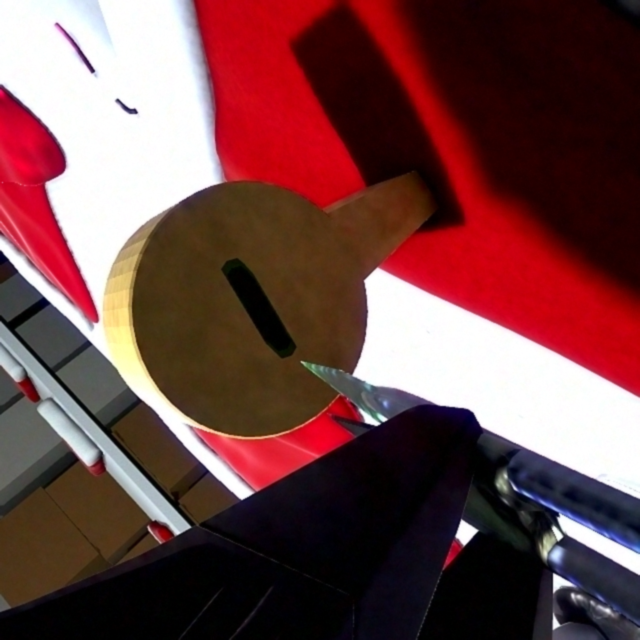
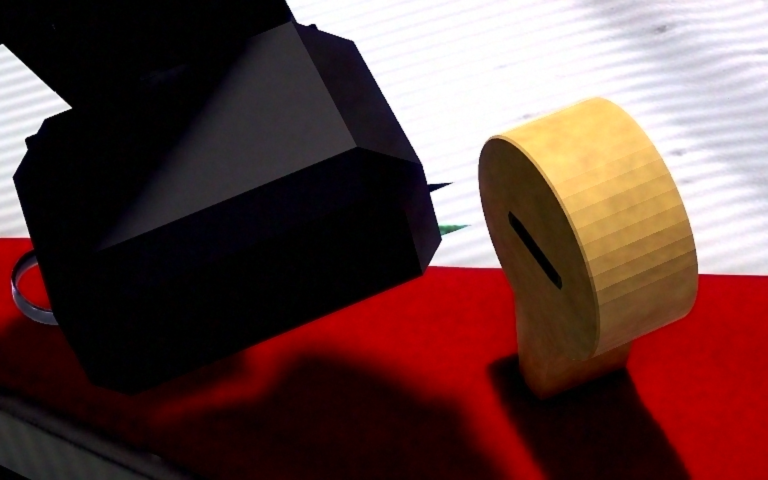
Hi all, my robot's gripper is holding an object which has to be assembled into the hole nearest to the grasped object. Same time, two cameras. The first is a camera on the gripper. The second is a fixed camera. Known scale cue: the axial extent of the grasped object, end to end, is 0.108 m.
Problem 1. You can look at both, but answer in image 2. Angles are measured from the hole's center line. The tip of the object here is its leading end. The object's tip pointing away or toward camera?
away
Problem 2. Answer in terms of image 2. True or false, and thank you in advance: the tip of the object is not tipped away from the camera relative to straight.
False
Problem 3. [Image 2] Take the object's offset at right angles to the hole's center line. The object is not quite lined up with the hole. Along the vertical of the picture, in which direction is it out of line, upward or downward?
Upward
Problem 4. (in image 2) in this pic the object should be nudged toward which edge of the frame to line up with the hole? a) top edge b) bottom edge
b
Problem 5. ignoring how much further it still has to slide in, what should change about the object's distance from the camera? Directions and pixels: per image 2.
make it closer
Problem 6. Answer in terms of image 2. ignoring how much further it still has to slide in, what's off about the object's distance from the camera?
it's too far
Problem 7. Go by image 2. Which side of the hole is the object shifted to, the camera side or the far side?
The far side, 9.5 mm.
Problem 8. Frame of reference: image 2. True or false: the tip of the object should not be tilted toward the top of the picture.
False
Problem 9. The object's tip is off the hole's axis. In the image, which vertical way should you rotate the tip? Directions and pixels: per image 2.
Up
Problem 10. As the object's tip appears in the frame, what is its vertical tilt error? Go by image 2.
Tip tilted down
